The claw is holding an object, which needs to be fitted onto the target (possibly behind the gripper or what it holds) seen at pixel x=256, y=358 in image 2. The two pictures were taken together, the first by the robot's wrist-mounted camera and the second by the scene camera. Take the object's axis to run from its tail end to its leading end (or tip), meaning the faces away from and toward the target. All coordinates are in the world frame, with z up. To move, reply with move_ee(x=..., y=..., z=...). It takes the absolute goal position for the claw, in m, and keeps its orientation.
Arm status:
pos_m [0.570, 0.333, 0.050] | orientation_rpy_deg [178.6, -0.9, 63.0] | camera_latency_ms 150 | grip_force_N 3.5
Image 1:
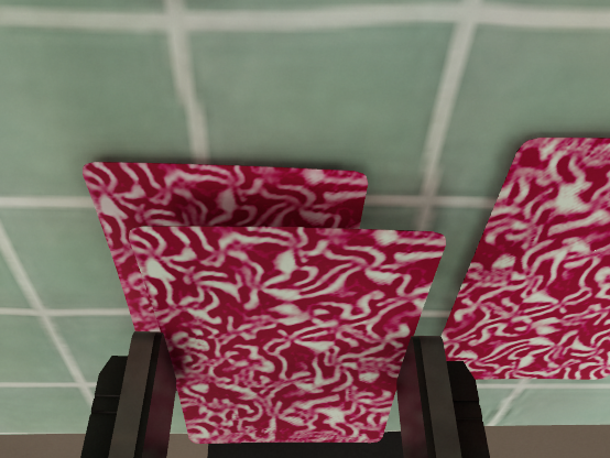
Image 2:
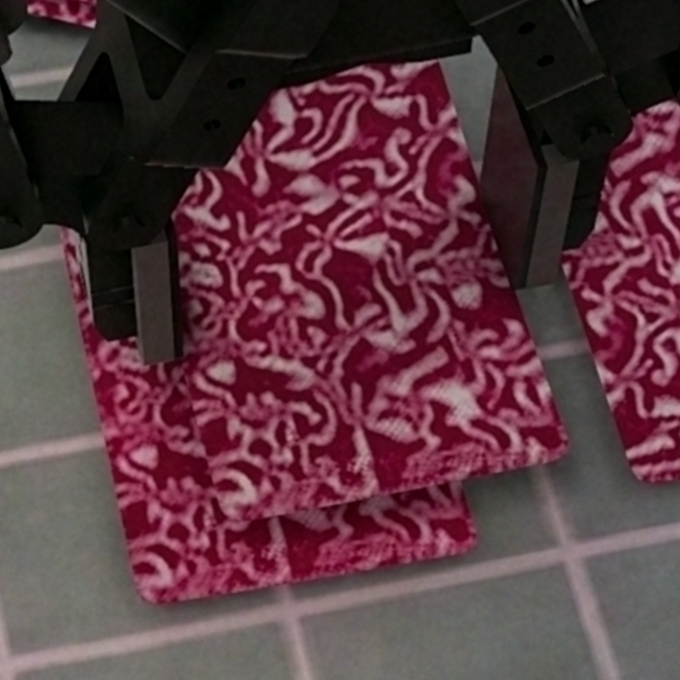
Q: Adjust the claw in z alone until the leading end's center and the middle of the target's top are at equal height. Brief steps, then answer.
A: Now at [0.570, 0.333, 0.050]
Move by [0.000, 0.000, -0.018]
x: 0.570 + 0.000 = 0.570
y: 0.333 + 0.000 = 0.333
z: 0.050 - 0.018 = 0.032
=> move_ee(x=0.570, y=0.333, z=0.032)
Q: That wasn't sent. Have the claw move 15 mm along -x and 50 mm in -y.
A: move_ee(x=0.555, y=0.283, z=0.050)
